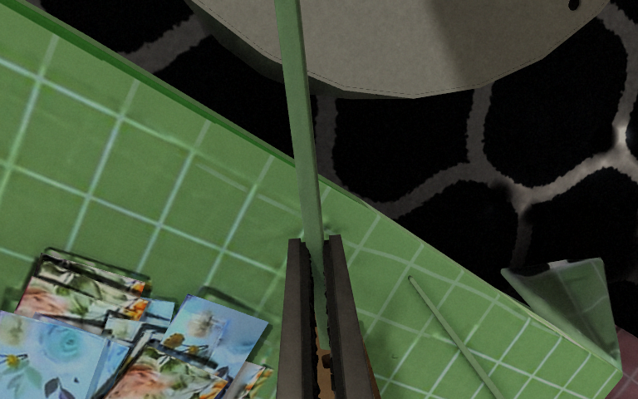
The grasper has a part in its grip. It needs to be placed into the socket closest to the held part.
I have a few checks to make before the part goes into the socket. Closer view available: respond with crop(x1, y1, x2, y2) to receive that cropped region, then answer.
crop(270, 299, 370, 399)
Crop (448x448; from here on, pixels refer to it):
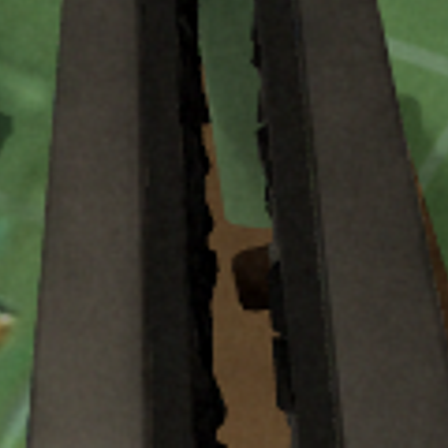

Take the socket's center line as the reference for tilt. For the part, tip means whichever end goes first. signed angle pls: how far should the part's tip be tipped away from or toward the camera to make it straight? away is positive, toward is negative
+2°

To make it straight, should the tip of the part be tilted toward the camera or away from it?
The tip should be tilted 2° away from the camera.

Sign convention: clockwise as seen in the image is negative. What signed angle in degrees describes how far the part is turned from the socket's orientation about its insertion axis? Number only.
-20

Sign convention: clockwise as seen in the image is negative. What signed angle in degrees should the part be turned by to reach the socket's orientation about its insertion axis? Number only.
20

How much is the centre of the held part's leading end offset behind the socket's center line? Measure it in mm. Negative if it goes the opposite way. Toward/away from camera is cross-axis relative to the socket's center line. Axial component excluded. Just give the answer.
-3

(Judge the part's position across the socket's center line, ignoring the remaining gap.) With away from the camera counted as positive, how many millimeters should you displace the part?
3 mm

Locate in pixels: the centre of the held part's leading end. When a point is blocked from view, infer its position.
[256, 203]

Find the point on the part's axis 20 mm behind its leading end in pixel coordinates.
[246, 121]

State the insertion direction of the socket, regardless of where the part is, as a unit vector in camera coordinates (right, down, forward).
[0.05, 0.69, 0.72]

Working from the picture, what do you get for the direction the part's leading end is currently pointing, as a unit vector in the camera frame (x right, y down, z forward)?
[0.06, 0.71, 0.70]

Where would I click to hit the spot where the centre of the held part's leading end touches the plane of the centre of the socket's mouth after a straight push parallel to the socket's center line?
[264, 299]
